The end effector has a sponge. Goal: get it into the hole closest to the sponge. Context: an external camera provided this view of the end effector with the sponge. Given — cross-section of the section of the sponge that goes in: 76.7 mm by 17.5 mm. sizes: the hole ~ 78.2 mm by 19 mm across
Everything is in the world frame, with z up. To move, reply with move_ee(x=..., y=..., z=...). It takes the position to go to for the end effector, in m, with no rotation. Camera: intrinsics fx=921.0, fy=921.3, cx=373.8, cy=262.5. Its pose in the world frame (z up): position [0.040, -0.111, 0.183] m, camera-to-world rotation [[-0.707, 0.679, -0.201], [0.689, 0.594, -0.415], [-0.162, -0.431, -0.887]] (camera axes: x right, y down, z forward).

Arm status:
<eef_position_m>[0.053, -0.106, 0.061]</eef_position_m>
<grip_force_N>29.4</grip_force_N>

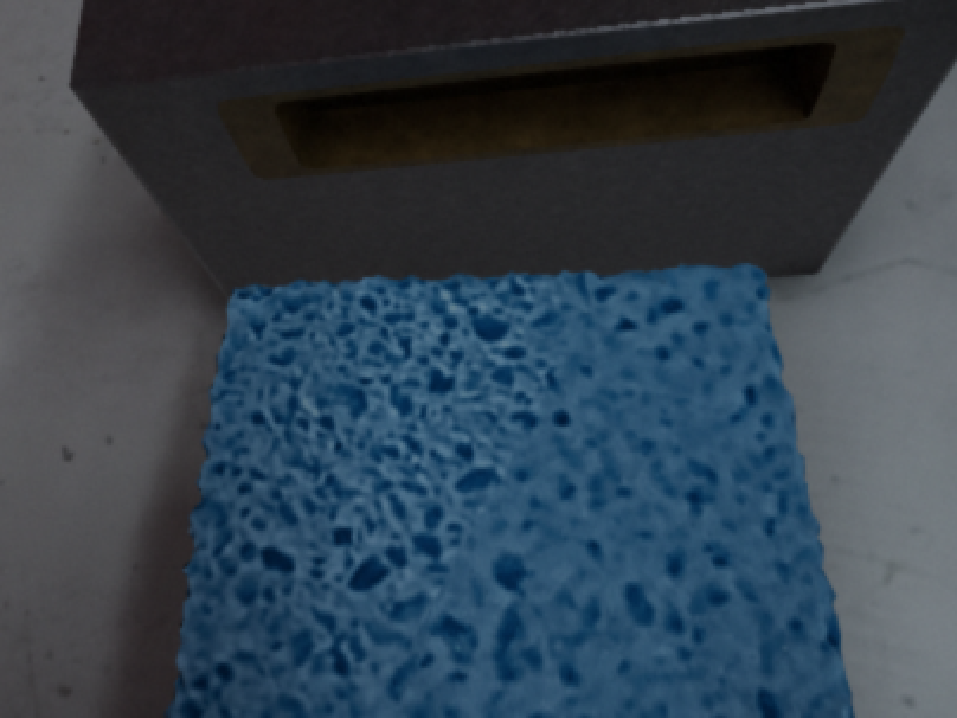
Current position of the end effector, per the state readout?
[0.053, -0.106, 0.061]
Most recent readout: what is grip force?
29.4 N
